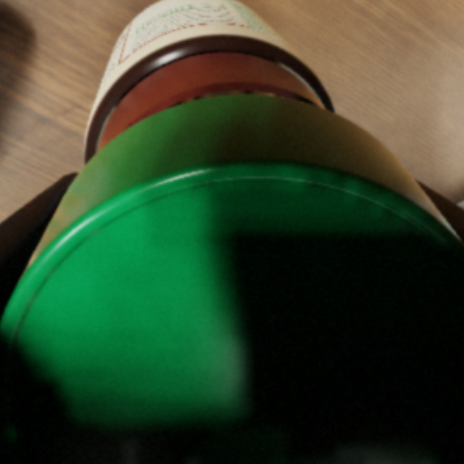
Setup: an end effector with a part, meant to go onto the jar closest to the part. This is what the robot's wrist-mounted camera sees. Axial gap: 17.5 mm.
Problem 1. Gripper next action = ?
Tilt the part's rear end 6° right and 5° away from the camera, pivoting on its leading end. Move the part 0.5 mm right. Then push it straight on.
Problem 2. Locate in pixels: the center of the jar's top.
(230, 213)
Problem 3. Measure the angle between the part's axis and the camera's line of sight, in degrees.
42
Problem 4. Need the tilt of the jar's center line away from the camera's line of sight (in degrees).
39
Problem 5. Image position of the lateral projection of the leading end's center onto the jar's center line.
(246, 281)
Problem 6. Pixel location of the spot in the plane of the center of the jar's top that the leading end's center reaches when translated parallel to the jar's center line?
(227, 212)
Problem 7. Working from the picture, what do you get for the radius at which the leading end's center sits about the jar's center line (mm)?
0.7
